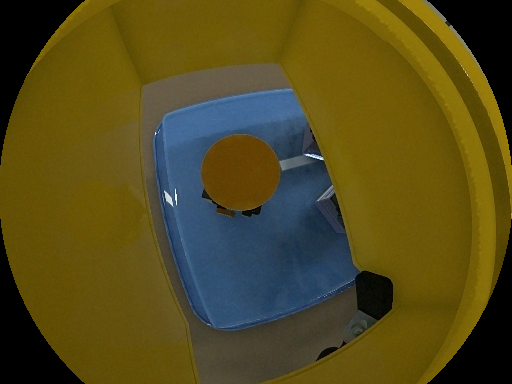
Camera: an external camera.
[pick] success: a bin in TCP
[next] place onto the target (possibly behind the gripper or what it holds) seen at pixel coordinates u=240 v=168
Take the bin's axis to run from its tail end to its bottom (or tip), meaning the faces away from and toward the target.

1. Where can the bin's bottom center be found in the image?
(235, 153)
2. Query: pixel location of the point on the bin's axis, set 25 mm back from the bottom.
(240, 123)
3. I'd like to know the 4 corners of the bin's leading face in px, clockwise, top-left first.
(128, 80), (286, 54), (367, 256), (168, 328)
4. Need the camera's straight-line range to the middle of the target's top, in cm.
8.5 cm
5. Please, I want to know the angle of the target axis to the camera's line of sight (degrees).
18°
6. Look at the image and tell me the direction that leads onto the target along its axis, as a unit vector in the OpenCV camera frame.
[-0.10, 0.17, 0.98]
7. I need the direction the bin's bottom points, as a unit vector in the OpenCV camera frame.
[-0.17, 0.18, 0.97]
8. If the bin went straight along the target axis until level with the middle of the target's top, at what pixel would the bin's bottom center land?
(235, 157)
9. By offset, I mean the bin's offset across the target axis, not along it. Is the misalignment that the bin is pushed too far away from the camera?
Yes
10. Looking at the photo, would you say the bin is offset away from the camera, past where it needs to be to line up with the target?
Yes
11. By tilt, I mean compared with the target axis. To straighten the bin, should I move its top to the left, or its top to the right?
Top to the left
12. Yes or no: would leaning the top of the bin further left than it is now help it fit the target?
yes
